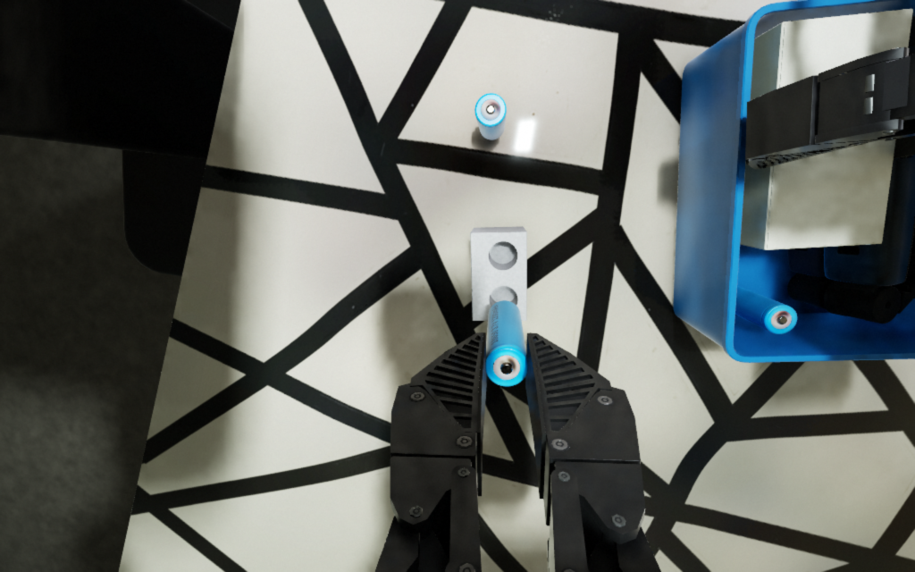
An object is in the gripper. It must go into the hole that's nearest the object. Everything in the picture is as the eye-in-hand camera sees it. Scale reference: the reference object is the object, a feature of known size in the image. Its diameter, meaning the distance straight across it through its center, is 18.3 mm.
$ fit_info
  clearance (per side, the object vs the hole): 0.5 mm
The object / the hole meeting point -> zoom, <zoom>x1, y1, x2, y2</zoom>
<zoom>450, 250, 590, 390</zoom>
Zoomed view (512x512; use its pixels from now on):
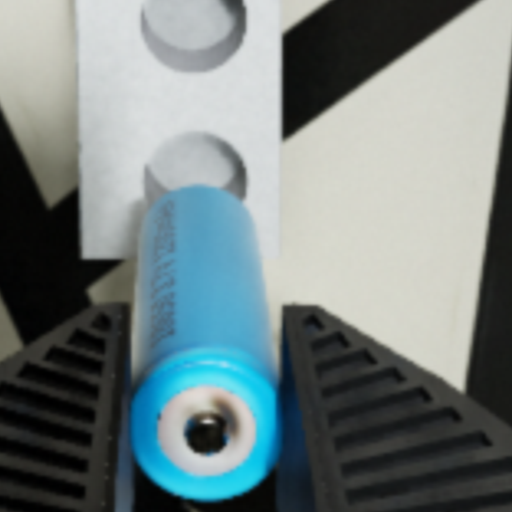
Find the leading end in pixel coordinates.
(198, 239)
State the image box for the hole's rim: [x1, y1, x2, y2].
[142, 131, 247, 232]
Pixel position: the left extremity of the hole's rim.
(142, 181)
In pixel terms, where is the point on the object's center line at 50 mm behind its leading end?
(203, 372)
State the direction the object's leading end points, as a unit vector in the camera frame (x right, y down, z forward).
[0.09, -0.27, 0.96]
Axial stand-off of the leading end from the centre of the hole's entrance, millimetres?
Hard to tell from nearly end-on: roughly 44 to 74 mm. A look from the side would help.
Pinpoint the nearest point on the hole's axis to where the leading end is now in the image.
(199, 257)
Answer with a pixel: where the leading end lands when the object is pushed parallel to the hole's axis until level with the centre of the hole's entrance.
(194, 167)
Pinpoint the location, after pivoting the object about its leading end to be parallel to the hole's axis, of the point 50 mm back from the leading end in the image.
(204, 349)
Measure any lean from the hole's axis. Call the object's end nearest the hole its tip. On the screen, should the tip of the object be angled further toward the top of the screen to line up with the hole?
No
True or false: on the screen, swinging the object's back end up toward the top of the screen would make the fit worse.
False
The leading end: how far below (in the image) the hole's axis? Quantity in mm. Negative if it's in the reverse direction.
-2.8
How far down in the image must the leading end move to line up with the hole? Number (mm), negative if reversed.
2.8
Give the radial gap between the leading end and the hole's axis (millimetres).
2.8 mm
